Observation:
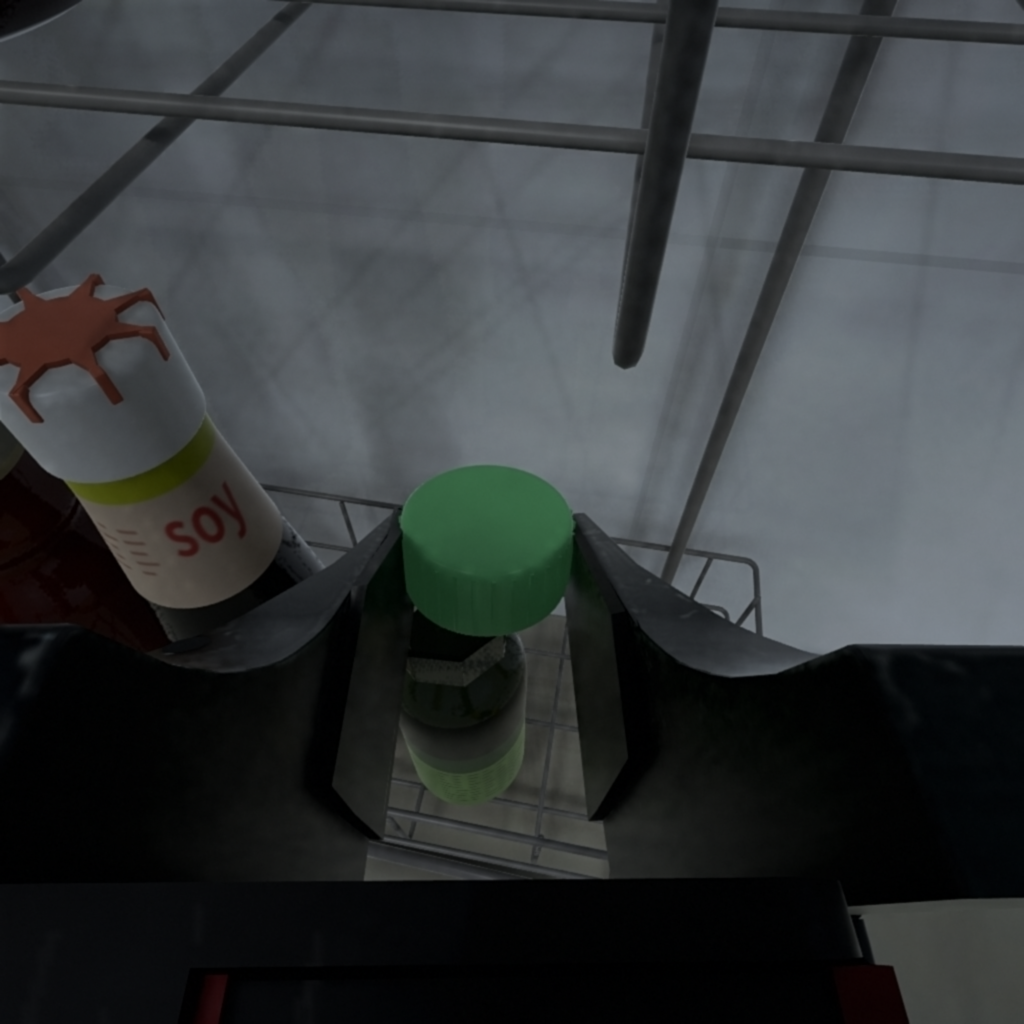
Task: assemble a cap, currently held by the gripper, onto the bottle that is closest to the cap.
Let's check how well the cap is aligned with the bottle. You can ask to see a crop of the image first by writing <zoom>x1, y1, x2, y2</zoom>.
<zoom>310, 360, 730, 780</zoom>
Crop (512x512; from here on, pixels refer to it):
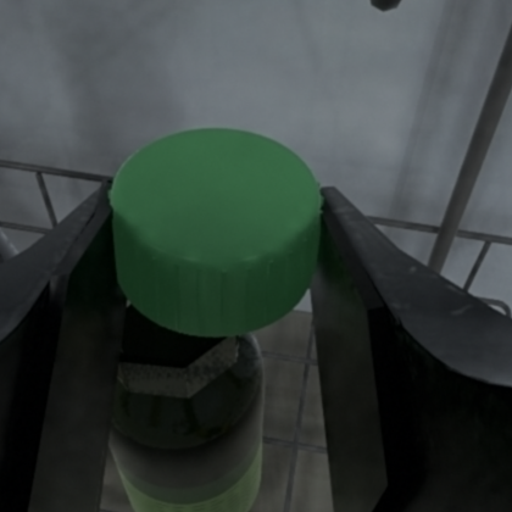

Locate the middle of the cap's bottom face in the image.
[215, 259]

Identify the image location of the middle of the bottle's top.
[166, 294]

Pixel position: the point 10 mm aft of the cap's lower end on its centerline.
[215, 219]

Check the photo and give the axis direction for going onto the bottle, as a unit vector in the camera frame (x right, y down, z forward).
[0.00, 0.59, 0.81]

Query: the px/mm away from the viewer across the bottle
4.6

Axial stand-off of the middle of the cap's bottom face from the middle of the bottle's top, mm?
9.8 mm

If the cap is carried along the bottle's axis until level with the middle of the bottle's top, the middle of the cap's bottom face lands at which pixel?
[217, 285]

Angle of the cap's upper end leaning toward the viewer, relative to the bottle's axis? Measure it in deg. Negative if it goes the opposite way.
-13.2

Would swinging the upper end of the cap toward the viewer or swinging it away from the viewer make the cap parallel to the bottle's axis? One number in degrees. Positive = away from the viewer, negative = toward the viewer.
-13.2

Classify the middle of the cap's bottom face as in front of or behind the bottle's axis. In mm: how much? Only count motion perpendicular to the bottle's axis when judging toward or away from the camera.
0.4 mm behind

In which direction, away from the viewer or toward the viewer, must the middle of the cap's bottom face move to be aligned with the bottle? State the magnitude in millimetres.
0.4 mm toward

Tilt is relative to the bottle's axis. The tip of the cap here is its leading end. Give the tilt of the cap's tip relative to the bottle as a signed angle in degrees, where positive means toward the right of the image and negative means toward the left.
-4.1°

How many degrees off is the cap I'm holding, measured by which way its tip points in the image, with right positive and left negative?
-4.1°
